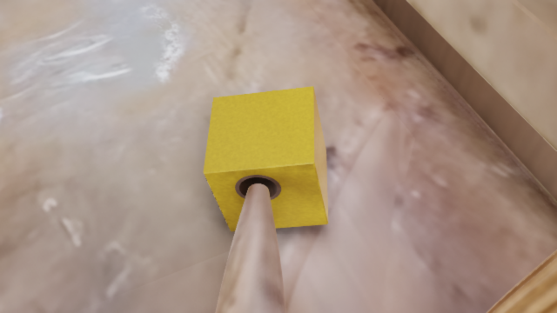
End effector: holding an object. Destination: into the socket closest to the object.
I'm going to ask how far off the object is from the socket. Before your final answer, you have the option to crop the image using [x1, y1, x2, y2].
[150, 73, 390, 313]
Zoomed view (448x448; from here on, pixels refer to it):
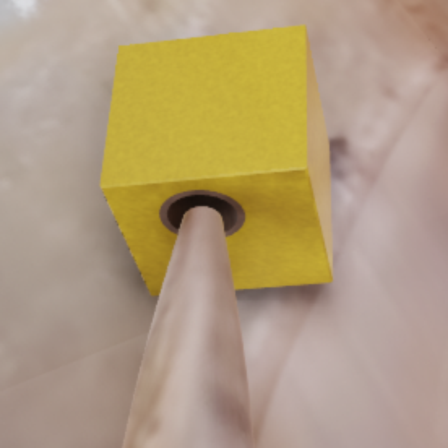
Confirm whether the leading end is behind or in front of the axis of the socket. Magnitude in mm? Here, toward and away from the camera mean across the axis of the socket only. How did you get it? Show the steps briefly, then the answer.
Leading end at (203, 213), socket at (202, 216)
Gap along the axis ≈ 6.4 mm
Pushed straight in, it lands at (204, 190)
Its miss has a component of 25.9 px toward the viewer
Scale that way ≈ 2.66 px/mm
Offset = 25.9 / 2.66 = 9.7 mm
Answer: 9.7 mm in front
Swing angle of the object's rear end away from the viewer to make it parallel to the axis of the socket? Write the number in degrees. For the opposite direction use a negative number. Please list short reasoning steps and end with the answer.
Leading end at (203, 213)
50 mm back along its center line: (191, 408)
If it were straight, that would be at (189, 429)
The difference has a component of 17.7 px toward the viewer
At about 2.39 px/mm, that's 17.7 / 2.39 = 7.4 mm
Its rear end leans asin(7.4 / 50) = 9° that way, so its leading end points away from the viewer
Answer: 9
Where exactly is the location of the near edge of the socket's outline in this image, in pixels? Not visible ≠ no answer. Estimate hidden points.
(203, 194)
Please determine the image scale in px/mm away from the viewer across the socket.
2.6
